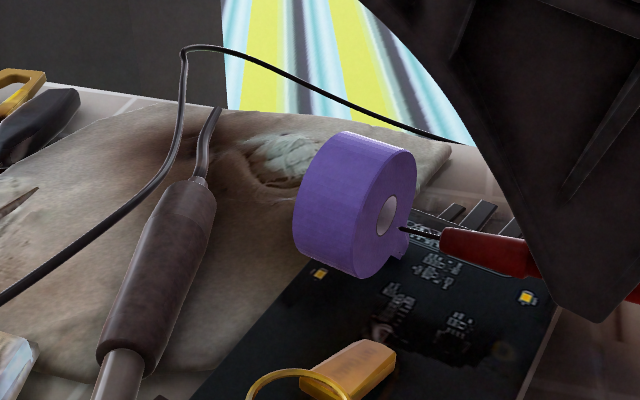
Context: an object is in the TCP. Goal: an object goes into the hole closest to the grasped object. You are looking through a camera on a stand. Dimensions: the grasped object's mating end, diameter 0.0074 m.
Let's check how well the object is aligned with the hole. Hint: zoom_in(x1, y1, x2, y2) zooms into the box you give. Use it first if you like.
zoom_in(370, 140, 550, 320)
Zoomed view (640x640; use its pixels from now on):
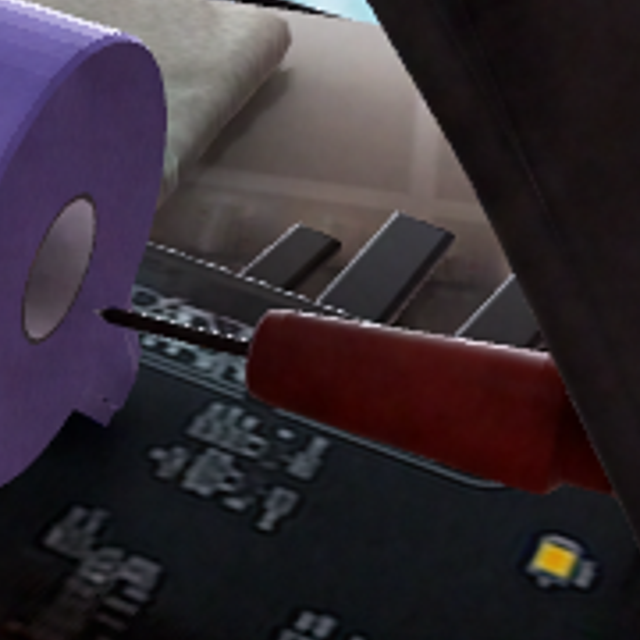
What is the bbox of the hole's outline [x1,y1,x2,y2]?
[24, 199, 94, 338]
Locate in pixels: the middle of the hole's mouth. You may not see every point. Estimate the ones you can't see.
(60, 269)
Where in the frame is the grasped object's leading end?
(93, 310)
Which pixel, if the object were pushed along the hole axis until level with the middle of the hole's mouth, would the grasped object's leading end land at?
(71, 302)
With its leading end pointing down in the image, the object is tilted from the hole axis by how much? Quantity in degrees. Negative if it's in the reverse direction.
+6
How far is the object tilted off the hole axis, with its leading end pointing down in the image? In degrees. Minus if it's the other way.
+6
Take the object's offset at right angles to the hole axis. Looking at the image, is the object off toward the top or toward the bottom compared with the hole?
It's off toward the bottom of the image.
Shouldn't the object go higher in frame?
Yes
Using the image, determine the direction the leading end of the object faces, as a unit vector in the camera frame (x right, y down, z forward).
[-0.90, -0.22, 0.37]
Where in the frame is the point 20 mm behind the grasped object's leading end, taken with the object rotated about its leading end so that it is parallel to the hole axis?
(331, 401)
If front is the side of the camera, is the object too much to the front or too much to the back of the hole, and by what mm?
Too much to the back, 5.3 mm.
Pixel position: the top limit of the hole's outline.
(86, 200)
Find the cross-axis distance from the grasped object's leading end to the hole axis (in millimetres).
5.7
